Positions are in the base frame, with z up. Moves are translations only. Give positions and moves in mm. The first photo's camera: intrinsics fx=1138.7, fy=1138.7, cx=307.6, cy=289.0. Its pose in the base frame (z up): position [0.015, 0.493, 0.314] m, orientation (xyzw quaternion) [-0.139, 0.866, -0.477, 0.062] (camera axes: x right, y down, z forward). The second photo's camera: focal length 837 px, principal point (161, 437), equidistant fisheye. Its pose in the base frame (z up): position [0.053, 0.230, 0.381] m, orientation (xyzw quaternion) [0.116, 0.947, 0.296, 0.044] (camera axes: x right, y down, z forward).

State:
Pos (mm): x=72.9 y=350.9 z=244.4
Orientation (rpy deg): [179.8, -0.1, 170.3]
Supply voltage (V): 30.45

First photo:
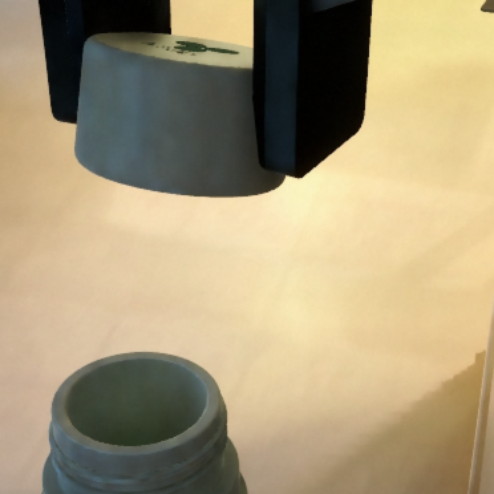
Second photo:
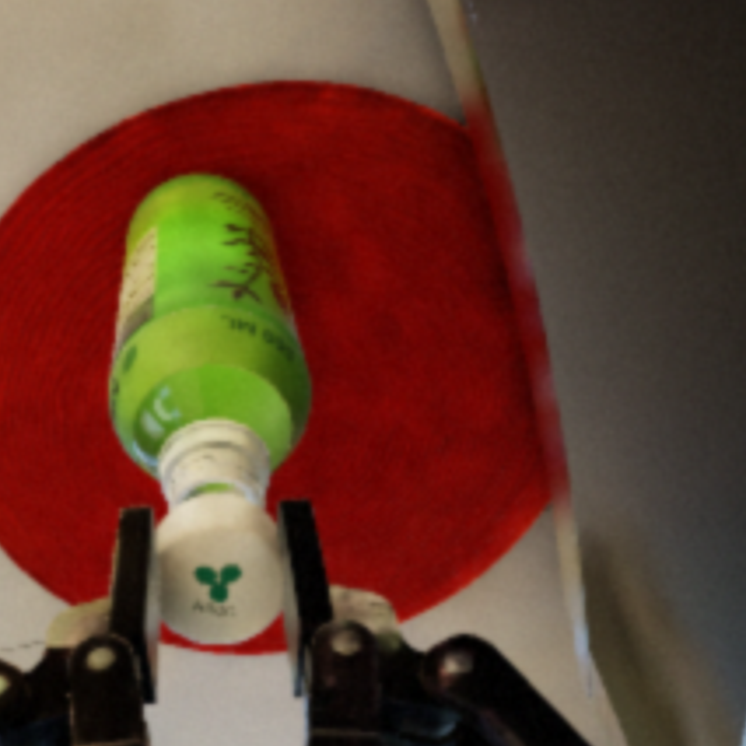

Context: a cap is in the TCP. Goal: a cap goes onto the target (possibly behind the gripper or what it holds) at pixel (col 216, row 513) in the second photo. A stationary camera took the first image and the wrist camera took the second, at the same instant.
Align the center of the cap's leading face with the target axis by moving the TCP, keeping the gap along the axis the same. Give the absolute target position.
x=74.9 y=365.5 z=244.4
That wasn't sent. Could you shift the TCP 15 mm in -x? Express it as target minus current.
x=-15.0 y=0.0 z=0.0
